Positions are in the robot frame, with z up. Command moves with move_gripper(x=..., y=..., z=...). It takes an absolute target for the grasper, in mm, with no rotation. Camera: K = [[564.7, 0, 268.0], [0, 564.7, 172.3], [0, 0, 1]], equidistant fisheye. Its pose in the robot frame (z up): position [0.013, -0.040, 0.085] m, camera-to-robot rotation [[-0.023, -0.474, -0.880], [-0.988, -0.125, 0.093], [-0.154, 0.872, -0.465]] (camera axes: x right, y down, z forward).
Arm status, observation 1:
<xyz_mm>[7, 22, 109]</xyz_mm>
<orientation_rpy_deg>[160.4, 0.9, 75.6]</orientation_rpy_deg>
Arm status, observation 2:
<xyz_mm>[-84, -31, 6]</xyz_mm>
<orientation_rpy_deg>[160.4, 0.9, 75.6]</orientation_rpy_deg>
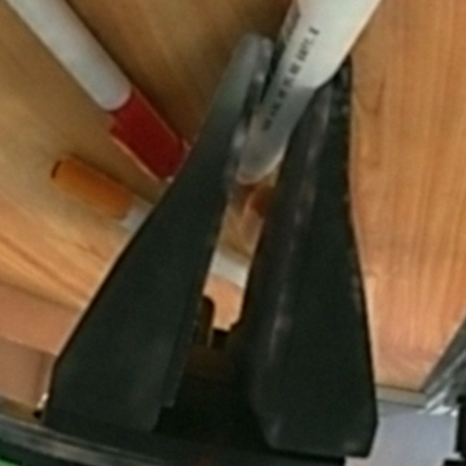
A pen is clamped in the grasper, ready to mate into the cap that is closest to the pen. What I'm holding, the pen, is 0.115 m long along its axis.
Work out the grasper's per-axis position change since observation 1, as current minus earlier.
[-91, -53, -103]
